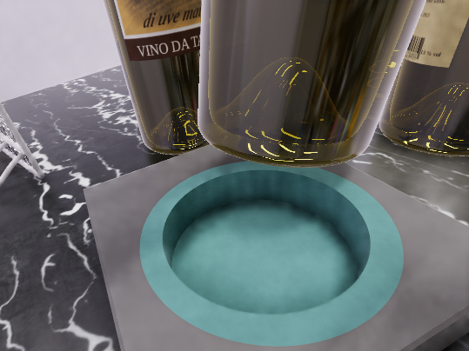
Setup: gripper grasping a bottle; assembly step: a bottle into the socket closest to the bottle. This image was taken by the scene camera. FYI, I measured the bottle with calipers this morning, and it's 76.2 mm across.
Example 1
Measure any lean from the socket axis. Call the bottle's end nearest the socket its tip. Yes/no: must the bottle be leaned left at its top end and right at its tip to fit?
yes

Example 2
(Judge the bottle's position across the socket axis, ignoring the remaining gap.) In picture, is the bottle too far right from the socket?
Yes

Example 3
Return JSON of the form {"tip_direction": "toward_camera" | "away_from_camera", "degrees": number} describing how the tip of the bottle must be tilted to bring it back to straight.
{"tip_direction": "away_from_camera", "degrees": 7}

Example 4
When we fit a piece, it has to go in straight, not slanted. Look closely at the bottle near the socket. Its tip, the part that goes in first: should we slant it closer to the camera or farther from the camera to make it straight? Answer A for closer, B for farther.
B

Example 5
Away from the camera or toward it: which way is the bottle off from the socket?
away

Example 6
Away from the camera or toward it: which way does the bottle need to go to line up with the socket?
toward

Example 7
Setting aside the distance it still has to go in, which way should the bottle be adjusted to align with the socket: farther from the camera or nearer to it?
Nearer
